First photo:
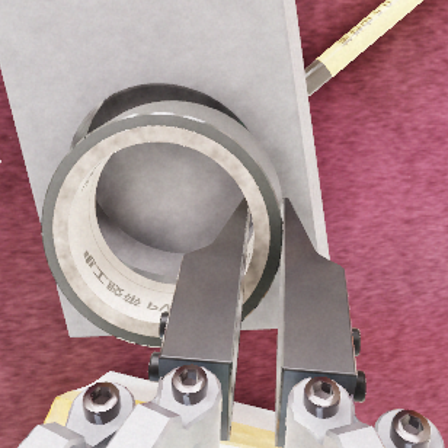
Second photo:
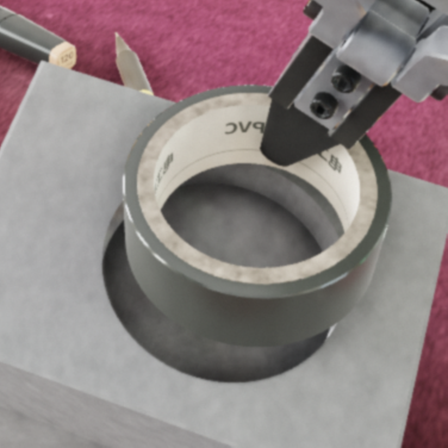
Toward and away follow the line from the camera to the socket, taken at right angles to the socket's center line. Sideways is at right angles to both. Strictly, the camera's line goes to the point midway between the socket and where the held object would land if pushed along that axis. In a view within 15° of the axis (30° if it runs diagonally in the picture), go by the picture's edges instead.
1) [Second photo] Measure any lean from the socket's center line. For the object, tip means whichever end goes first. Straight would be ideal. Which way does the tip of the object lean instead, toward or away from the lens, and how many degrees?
Toward the lens, 6°
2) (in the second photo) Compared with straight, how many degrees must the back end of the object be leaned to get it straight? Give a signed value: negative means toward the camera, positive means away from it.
-6°
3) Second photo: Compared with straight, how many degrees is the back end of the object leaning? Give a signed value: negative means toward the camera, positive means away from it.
+6°
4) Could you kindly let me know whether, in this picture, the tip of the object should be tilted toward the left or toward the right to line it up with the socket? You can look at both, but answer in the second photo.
The tip should be tilted toward the left.
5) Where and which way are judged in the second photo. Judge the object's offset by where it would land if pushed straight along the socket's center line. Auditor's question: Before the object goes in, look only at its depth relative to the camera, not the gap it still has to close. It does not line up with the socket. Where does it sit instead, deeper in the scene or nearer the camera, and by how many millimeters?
Deeper in the scene, 4 mm
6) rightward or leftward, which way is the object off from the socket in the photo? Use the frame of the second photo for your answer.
rightward
